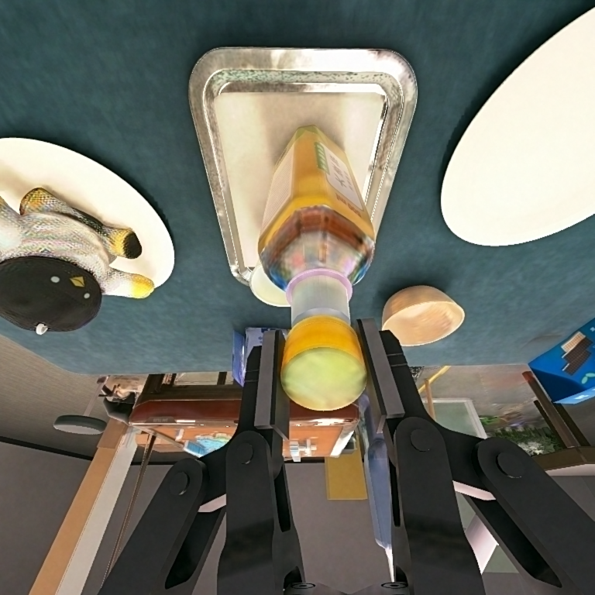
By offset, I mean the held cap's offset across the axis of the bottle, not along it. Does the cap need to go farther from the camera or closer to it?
Closer to the camera, by 2.1 mm.

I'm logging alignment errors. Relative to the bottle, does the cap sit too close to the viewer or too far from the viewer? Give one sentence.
It sits too far from the viewer.

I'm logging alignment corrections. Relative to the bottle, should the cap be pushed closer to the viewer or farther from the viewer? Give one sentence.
It should be pushed closer to the viewer.

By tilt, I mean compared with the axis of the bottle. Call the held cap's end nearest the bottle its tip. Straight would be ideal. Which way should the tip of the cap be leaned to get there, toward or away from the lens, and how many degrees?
Toward the lens, 23°

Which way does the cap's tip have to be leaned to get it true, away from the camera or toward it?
Toward
